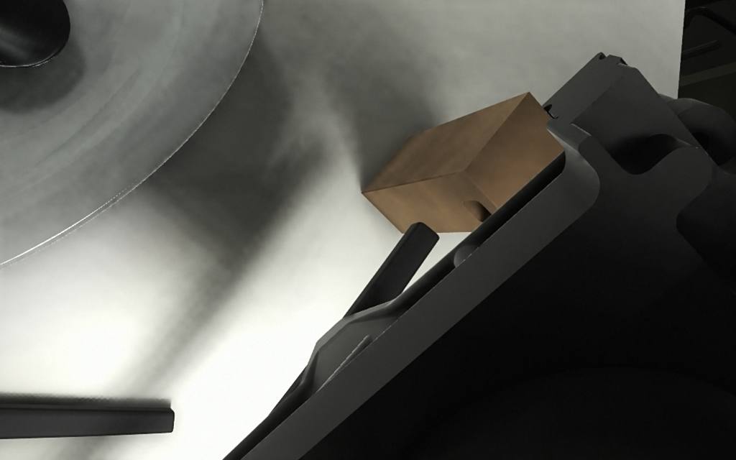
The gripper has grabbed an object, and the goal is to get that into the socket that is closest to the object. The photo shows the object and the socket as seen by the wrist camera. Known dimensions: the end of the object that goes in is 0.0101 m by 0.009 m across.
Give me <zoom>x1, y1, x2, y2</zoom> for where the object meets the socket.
<zoom>350, 110, 550, 310</zoom>
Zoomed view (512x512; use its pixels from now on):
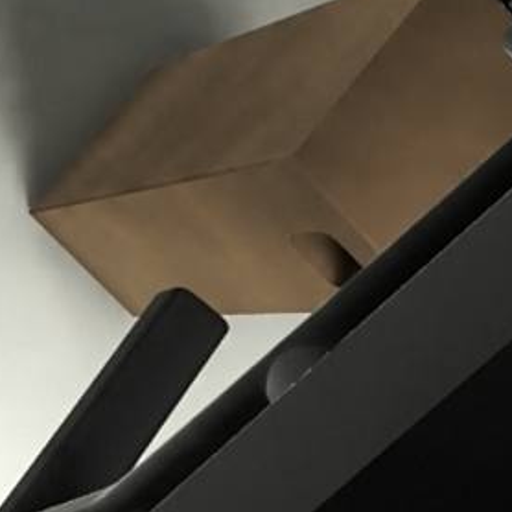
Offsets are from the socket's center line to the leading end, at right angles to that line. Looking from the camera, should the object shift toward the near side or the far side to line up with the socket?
Near side
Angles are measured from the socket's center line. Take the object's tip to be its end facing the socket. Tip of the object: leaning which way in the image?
Left
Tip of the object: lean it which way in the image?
Right
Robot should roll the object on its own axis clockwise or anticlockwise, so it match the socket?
clockwise
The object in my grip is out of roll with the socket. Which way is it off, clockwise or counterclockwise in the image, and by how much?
Counterclockwise, by 7°.
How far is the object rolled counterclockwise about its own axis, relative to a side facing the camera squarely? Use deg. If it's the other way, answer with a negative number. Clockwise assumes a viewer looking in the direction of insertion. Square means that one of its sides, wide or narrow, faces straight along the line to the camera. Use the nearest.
-14
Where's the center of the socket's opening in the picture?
[330, 260]
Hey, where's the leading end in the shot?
[195, 307]
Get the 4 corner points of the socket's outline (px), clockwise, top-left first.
[282, 235], [327, 230], [381, 286], [333, 289]
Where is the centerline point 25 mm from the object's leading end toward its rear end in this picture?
[81, 466]
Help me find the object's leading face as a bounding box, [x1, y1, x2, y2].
[159, 283, 232, 331]
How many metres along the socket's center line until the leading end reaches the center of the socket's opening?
0.016 m
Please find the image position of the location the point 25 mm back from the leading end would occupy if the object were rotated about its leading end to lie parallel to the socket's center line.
[71, 459]
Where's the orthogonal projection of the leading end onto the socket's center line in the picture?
[257, 352]
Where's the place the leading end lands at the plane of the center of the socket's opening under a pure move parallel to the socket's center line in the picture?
[269, 217]
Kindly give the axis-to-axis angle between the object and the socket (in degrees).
3 deg
